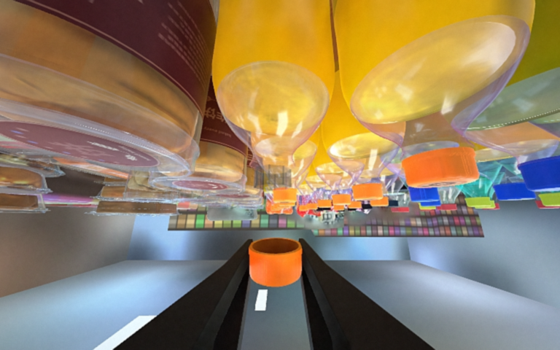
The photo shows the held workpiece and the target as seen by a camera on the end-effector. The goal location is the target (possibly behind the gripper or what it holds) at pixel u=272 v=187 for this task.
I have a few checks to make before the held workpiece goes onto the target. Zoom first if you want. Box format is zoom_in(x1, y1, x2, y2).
zoom_in(190, 120, 340, 270)
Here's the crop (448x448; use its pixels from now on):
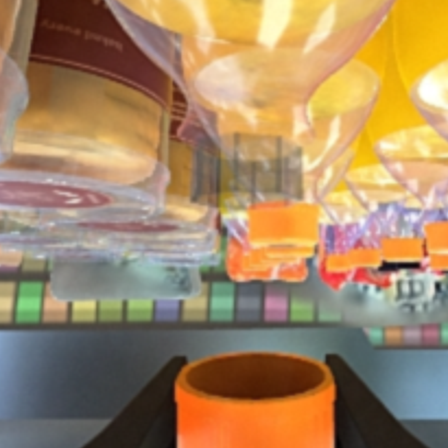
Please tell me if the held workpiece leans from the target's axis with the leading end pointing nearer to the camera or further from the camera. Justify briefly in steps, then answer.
Leading end at (255, 373)
10 mm back along its center line: (255, 426)
If it were straight, that would be at (254, 429)
The difference has a component of 2.0 px further from the camera
At about 1.44 px/mm, that's 2.0 / 1.44 = 1.4 mm
Its rear end leans asin(1.4 / 10) = 8° that way, so its leading end points nearer to the camera
Final answer: nearer
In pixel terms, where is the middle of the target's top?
(245, 201)
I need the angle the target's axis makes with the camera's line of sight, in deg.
80
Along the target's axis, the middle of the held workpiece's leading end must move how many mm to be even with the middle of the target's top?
35.8 mm
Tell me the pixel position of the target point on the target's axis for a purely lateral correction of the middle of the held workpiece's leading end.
(242, 367)
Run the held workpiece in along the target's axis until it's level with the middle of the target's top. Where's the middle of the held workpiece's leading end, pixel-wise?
(257, 195)
